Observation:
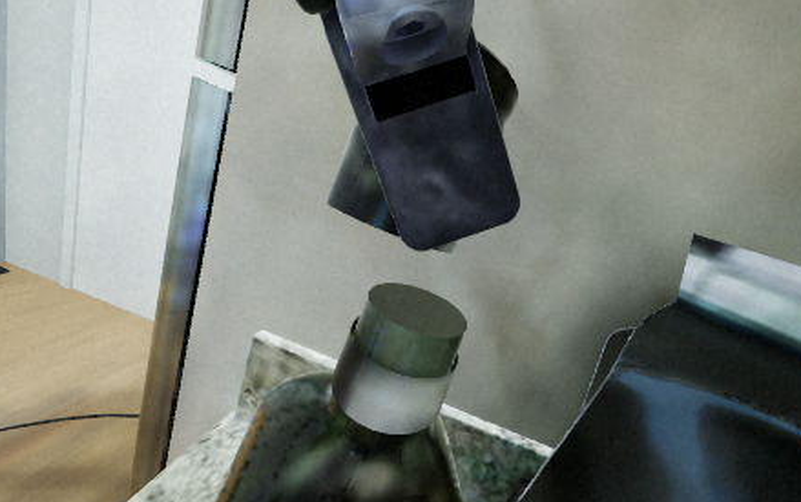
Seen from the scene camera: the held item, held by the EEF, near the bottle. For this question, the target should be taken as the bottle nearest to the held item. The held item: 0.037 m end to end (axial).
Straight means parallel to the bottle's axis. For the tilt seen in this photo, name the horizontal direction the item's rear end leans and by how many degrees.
Right, 2.5°

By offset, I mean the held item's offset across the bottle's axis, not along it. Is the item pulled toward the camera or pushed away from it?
pulled

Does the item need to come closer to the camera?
No.

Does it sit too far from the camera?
No.

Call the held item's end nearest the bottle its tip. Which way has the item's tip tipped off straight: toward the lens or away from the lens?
Toward the lens, by 7.3°.

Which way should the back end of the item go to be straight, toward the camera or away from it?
Toward the camera, by 7.3°.

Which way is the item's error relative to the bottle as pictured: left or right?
Left

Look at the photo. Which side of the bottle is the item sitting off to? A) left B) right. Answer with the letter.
A

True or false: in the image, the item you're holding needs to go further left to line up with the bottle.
False
